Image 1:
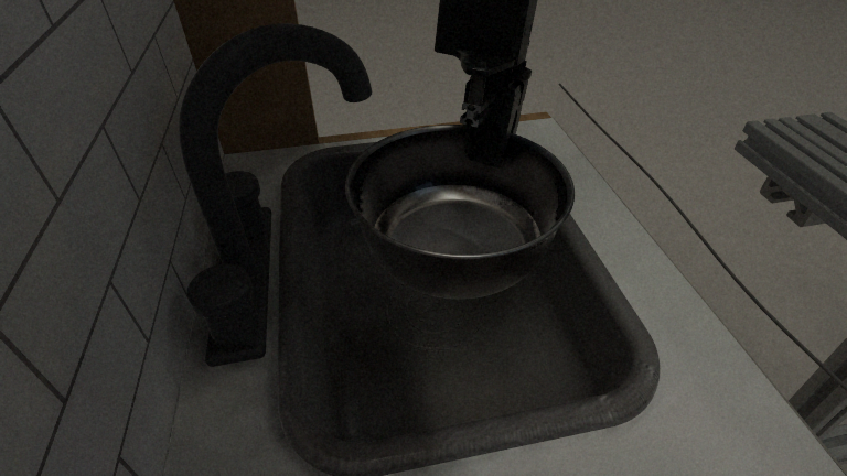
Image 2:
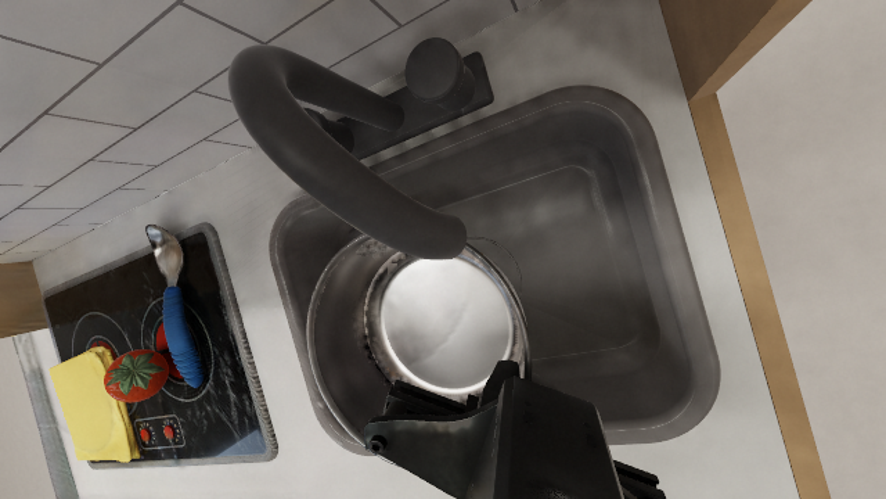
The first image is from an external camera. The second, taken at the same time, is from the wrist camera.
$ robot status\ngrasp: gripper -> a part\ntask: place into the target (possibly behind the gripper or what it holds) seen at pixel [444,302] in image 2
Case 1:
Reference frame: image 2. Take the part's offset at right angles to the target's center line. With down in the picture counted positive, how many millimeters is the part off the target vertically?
13 mm
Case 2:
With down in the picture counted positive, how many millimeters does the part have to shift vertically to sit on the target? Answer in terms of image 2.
-13 mm
